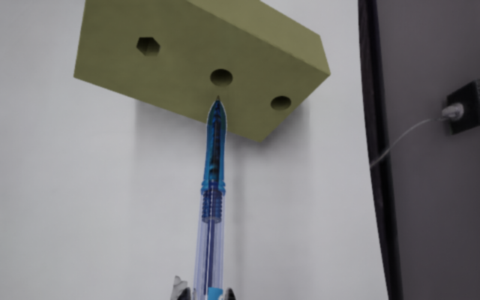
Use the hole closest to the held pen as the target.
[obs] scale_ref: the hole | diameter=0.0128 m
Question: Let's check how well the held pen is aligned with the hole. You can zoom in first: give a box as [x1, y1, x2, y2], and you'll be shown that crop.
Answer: [170, 30, 290, 150]
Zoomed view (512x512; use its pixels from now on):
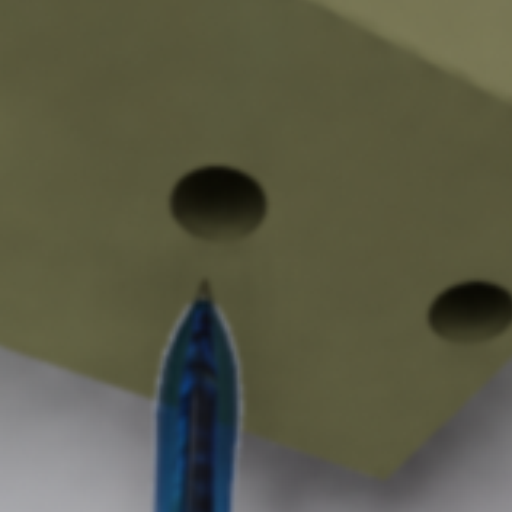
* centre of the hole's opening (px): [218, 205]
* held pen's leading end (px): [205, 279]
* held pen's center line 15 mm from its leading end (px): [200, 373]
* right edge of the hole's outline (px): [267, 207]
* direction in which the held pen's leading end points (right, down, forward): [0.00, -0.82, 0.57]
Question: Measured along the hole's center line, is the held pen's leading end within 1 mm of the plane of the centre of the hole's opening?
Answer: no
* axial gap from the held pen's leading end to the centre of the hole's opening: 17.6 mm
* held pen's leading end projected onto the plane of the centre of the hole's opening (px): [209, 183]
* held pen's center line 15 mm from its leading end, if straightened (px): [201, 371]
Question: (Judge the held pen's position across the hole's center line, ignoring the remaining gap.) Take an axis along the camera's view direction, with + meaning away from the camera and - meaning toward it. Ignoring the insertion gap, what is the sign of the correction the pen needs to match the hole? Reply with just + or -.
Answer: +
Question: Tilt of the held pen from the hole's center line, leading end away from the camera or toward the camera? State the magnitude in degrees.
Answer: 1° toward
